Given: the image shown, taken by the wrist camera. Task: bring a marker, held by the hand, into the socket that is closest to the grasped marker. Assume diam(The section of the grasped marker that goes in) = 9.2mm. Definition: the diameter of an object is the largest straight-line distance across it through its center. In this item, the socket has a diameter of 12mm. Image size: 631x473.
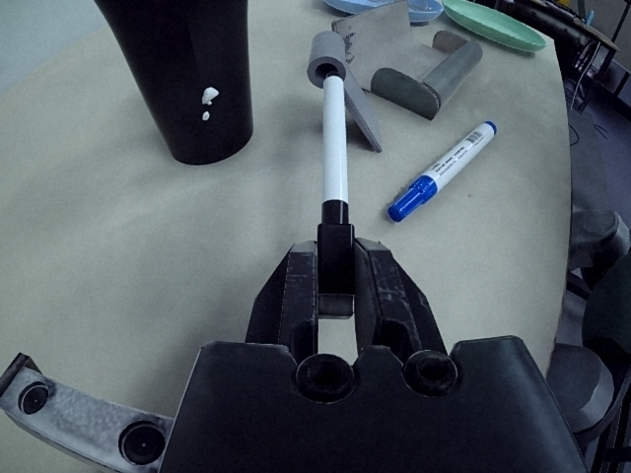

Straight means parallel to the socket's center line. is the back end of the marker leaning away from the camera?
yes
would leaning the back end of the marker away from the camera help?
no
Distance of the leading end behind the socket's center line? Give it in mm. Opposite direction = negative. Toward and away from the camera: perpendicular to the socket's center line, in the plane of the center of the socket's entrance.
-2.2
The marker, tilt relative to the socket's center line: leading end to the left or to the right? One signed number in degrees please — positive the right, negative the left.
-1
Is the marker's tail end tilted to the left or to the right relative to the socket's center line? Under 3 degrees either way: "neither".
neither
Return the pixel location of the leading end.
(333, 76)
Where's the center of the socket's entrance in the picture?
(326, 73)
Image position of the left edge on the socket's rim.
(314, 73)
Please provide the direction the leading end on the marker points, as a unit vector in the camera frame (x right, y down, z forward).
[0.02, -0.93, 0.37]
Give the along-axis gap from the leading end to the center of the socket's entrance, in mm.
7.5
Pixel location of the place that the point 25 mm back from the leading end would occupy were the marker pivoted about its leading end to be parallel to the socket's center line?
(333, 103)
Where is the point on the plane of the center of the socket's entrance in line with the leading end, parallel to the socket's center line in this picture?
(333, 69)
